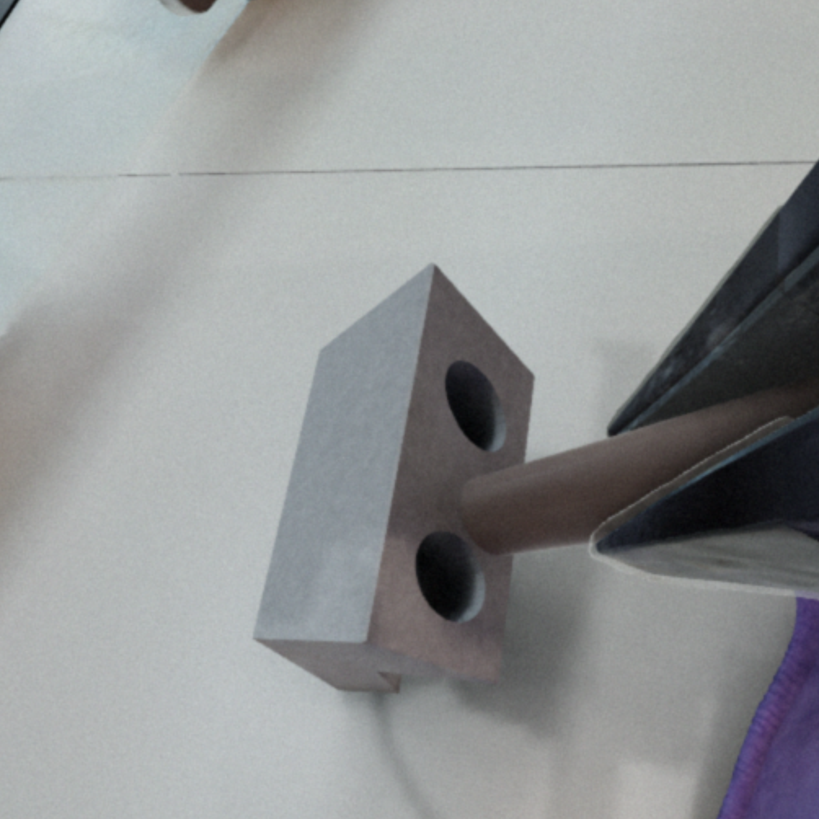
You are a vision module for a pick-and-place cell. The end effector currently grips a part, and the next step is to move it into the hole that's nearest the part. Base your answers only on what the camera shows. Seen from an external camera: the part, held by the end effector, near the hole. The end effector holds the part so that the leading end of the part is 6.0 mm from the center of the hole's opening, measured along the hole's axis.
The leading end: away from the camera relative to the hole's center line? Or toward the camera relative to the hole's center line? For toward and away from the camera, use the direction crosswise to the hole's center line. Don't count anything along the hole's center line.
away
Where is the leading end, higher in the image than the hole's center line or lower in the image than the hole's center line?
higher
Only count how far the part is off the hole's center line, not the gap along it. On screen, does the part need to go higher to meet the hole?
No
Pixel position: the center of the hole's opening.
(452, 577)
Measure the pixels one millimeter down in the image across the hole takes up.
5.7
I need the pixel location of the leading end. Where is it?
(487, 518)
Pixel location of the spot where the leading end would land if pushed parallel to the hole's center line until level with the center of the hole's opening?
(457, 525)
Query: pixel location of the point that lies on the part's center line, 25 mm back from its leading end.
(660, 481)
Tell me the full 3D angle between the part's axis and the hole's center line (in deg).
1 deg
